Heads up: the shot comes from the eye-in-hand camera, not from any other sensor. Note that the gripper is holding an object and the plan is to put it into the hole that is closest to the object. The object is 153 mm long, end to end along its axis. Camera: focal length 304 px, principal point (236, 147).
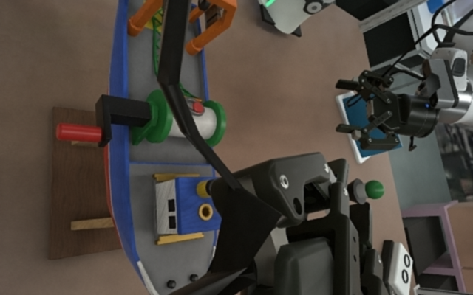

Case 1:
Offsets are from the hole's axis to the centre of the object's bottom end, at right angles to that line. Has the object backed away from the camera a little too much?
No

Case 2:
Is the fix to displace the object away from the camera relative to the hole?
Yes
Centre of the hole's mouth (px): (206, 211)
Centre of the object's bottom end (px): (216, 208)
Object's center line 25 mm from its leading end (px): (234, 206)
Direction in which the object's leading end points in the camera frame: [-0.67, 0.22, 0.71]
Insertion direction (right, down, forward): [-0.67, 0.21, 0.71]
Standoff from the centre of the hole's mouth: 22.2 mm
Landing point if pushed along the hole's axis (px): (202, 210)
